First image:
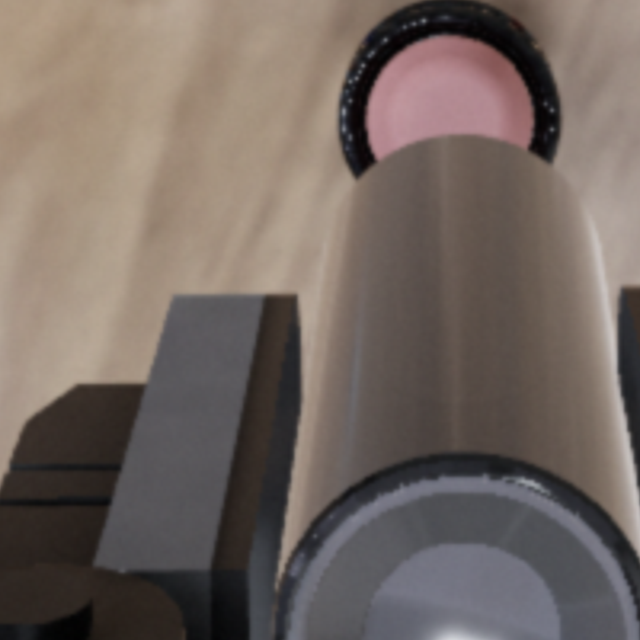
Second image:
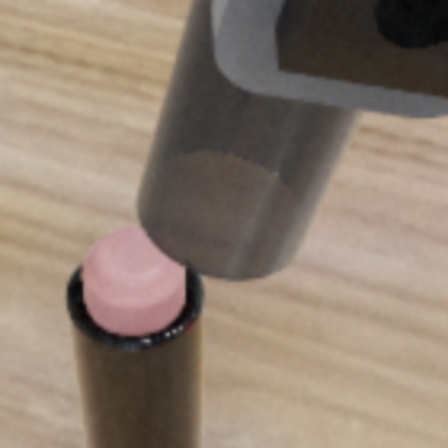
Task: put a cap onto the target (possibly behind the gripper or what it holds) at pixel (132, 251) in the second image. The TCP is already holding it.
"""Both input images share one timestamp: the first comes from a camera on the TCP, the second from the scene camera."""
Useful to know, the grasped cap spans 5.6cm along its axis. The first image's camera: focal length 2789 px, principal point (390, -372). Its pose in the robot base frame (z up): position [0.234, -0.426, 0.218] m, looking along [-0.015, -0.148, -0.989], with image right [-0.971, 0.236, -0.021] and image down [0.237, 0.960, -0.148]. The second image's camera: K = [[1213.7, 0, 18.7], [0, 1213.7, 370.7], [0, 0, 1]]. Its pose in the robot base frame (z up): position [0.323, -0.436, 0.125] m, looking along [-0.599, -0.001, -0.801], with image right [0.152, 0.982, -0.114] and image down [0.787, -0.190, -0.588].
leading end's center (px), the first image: (462, 271)
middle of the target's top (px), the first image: (449, 121)
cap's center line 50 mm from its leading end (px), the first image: (465, 591)
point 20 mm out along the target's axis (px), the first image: (449, 130)
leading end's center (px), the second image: (222, 213)
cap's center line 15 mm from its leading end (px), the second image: (260, 107)
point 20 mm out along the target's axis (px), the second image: (124, 114)
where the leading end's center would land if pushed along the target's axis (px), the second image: (221, 245)
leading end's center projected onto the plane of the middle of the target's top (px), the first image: (461, 265)
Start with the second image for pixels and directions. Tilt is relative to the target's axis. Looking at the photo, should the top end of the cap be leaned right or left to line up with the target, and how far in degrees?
Left, 13°
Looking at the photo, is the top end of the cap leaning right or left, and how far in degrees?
Right, 13°
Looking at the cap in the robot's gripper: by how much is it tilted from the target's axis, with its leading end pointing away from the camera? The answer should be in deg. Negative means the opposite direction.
0
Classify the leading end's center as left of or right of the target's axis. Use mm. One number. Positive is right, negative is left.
+10
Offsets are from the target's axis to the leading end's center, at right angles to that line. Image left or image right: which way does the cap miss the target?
Image right
